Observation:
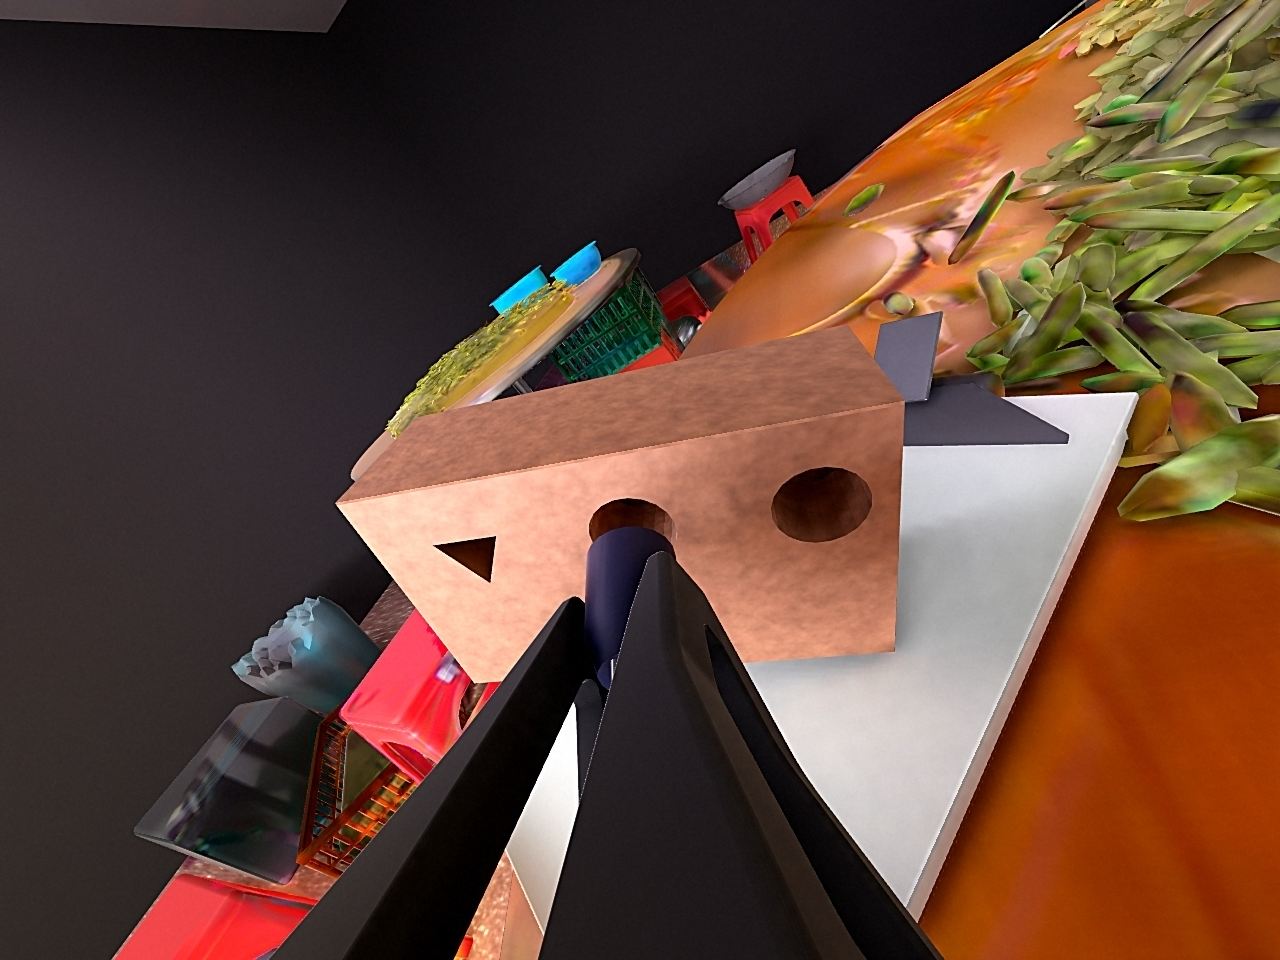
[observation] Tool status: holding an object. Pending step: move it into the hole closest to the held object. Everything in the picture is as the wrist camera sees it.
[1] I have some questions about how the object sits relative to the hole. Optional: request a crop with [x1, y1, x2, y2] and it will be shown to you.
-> [540, 430, 750, 640]
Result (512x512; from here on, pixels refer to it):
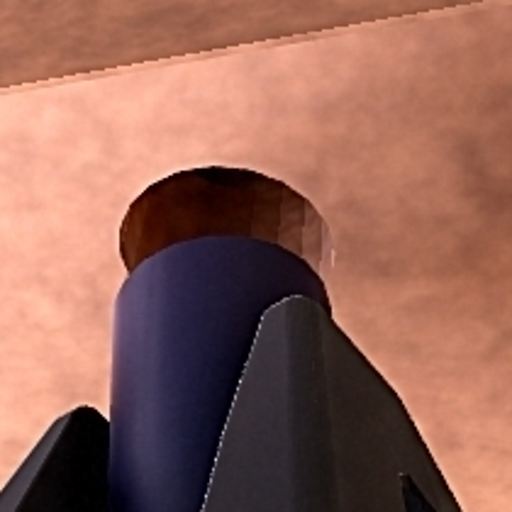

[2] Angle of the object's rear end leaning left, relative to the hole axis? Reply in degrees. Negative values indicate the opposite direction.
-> -8

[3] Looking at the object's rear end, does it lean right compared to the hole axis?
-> yes
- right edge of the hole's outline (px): [333, 268]
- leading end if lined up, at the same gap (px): [212, 342]
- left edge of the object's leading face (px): [111, 312]
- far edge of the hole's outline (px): [214, 327]
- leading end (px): [221, 317]
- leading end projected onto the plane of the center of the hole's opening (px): [235, 227]

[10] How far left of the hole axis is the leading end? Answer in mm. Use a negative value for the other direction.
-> 0

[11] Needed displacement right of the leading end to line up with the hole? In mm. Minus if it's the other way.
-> 0

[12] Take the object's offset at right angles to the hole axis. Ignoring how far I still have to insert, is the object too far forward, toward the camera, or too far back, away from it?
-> It's too far forward.

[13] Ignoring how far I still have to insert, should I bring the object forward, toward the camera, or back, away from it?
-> I should bring it back.
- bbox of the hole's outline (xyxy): [119, 166, 333, 328]
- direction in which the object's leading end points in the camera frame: [-0.06, -0.59, 0.81]
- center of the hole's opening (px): [226, 251]
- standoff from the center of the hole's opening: 12 mm
